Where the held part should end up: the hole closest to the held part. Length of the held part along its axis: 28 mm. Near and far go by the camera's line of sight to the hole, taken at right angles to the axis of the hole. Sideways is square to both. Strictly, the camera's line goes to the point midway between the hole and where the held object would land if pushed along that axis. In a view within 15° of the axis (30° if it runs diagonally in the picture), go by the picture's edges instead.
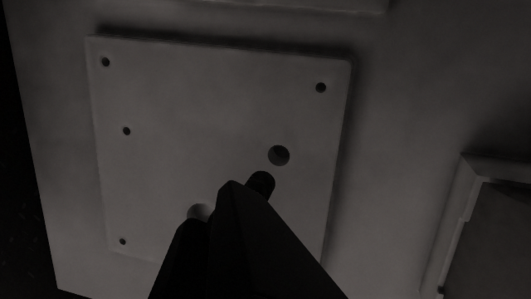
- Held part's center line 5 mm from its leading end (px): x=258, y=189
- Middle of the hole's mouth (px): x=278, y=155
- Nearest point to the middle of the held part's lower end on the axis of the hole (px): x=255, y=192
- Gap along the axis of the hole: 32.9 mm
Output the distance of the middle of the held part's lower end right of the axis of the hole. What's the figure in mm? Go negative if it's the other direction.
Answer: 0.1
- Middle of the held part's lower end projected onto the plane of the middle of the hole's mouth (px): x=284, y=147
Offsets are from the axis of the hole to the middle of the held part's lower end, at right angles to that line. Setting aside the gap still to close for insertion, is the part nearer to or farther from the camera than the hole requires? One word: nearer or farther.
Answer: nearer
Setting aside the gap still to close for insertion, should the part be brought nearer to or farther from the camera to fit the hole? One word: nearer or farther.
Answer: farther
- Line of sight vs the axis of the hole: 24.4 deg
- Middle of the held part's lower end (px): x=262, y=182
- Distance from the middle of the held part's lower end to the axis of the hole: 4.4 mm
